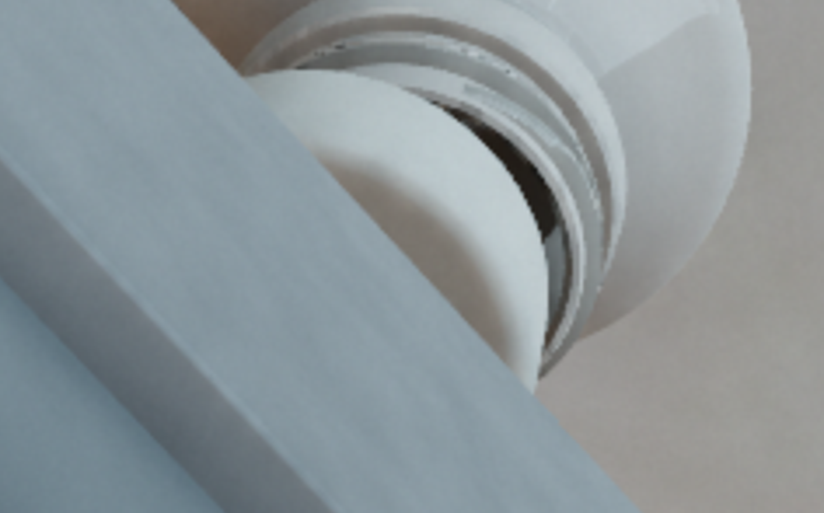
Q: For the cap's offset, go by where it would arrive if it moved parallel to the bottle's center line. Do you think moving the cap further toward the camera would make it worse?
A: No
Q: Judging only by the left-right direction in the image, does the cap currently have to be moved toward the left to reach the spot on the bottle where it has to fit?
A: No
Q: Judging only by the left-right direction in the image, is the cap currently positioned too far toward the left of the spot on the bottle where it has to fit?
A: Yes
